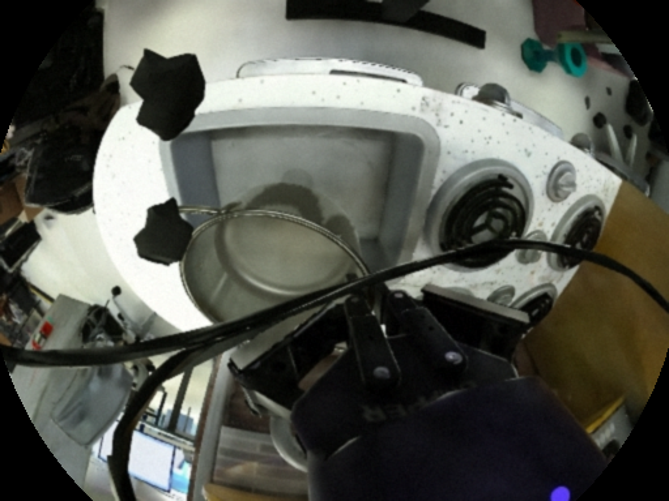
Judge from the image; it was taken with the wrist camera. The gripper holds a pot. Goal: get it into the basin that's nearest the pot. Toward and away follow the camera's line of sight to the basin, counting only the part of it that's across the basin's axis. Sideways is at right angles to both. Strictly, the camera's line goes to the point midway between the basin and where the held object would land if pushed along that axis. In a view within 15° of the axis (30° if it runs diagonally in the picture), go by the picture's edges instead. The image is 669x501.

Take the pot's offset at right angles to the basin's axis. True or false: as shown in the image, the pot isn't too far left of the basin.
True

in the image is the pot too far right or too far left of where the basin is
too far right

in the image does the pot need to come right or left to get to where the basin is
left

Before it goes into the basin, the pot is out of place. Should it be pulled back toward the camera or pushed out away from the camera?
Pulled back

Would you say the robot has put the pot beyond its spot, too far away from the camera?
Yes

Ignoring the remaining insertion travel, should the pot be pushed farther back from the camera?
No.
